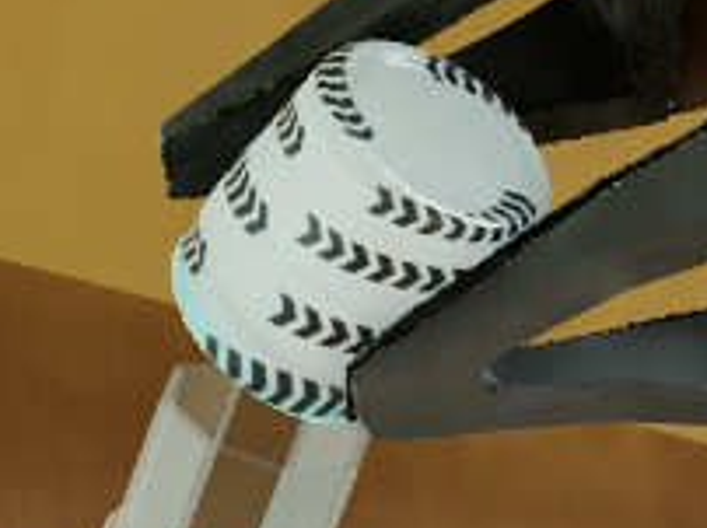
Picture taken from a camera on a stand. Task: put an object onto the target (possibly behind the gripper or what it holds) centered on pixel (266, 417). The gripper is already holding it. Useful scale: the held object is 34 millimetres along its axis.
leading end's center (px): (285,326)
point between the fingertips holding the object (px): (260,291)
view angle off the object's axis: 55 deg
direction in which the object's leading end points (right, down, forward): [-0.40, 0.61, 0.68]
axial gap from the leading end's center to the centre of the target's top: 10.5 mm
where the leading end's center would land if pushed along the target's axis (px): (257,400)

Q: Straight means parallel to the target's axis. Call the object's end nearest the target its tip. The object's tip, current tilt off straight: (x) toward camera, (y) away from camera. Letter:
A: y

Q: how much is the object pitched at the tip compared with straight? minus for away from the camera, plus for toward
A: -11°

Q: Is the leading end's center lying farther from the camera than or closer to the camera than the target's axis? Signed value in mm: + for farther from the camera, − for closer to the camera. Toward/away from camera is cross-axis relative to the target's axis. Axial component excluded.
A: +3.5

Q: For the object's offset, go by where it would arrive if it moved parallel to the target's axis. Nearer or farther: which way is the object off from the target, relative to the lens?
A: Farther

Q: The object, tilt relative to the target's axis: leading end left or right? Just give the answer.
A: left

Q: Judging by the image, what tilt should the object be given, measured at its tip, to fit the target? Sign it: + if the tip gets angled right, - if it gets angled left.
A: 15°
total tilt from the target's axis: 19 deg
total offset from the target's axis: 3.9 mm
